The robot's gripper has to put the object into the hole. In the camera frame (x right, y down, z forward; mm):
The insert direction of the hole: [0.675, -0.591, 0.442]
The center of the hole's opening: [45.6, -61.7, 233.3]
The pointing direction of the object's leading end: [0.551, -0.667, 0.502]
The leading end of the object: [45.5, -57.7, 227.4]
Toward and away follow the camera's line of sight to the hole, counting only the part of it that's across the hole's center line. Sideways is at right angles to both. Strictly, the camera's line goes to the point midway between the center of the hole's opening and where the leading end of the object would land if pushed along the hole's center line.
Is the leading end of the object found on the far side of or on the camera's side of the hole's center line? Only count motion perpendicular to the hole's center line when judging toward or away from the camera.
Camera's side
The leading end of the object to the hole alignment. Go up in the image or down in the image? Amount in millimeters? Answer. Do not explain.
Up, 2.5 mm
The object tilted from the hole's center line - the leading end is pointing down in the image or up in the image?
Up
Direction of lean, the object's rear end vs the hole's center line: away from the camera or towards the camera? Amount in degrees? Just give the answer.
Towards, 4.9 degrees
